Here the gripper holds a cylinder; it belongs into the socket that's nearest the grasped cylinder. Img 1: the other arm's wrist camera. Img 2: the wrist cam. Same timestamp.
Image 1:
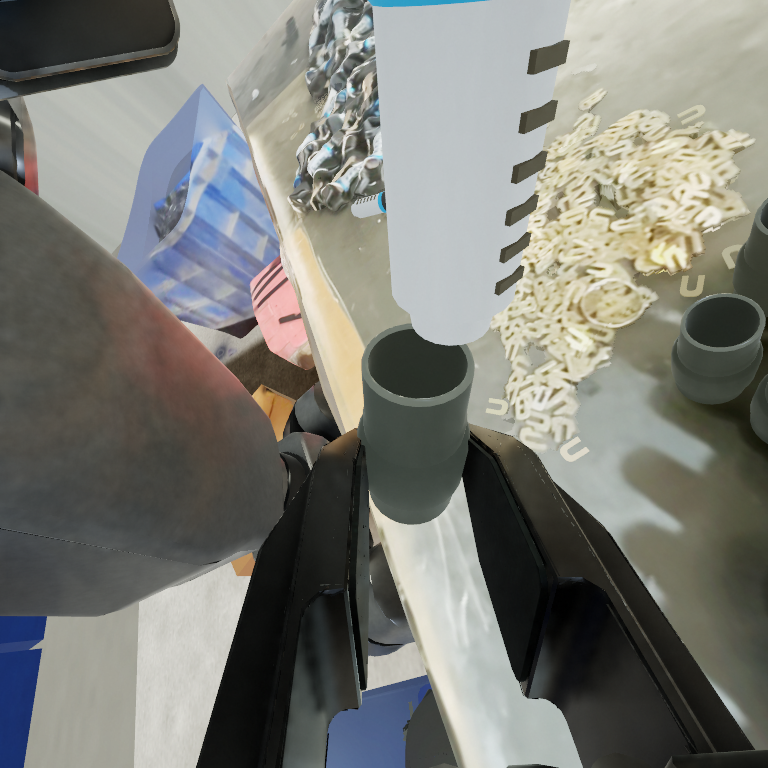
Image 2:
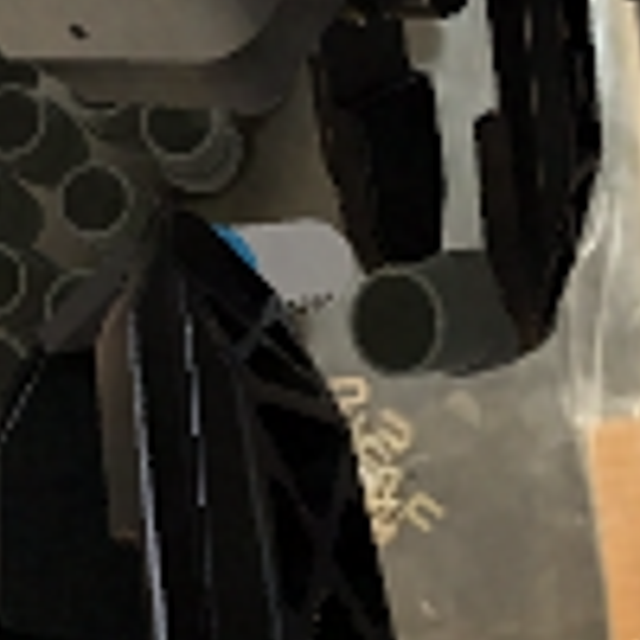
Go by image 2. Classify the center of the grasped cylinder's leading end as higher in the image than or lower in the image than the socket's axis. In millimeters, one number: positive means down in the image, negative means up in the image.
-12.3
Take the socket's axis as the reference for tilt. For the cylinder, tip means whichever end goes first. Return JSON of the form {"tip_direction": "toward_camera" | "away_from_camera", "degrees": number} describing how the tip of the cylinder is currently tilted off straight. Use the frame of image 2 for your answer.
{"tip_direction": "away_from_camera", "degrees": 2}
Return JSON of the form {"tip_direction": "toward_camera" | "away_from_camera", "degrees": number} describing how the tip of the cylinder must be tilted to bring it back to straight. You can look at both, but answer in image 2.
{"tip_direction": "toward_camera", "degrees": 2}
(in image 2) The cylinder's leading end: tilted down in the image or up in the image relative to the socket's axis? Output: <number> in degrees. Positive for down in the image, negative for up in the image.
-2
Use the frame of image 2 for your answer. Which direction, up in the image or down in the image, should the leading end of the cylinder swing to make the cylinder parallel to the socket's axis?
down
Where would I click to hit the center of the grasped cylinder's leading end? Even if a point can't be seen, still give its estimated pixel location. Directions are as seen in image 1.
(450, 320)
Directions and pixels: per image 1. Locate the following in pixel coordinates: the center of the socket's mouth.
(417, 358)
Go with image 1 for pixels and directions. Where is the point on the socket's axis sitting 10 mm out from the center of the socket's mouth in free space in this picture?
(419, 315)
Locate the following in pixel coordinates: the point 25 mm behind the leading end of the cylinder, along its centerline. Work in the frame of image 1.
(464, 78)
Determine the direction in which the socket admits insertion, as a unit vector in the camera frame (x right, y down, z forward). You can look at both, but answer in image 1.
[0.03, 0.67, 0.74]
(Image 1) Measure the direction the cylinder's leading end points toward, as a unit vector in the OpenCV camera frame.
[0.07, 0.69, 0.72]
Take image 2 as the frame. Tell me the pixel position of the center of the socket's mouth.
(393, 322)
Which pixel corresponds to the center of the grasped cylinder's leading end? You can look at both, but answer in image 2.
(329, 260)
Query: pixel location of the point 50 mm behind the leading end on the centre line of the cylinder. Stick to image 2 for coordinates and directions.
(128, 291)
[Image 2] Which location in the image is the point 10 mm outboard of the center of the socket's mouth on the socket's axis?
(363, 327)
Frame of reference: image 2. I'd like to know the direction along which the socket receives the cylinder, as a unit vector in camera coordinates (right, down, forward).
[0.69, 0.02, 0.73]
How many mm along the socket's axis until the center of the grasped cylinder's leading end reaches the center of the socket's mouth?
18.7 mm
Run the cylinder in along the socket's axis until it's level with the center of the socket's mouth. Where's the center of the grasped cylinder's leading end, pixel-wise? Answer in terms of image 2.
(387, 255)
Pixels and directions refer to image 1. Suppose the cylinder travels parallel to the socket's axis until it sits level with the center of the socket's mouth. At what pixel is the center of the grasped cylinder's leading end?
(440, 410)
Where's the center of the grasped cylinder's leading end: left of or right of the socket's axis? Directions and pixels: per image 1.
right
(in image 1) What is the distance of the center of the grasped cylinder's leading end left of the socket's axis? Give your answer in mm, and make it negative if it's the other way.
-4.5
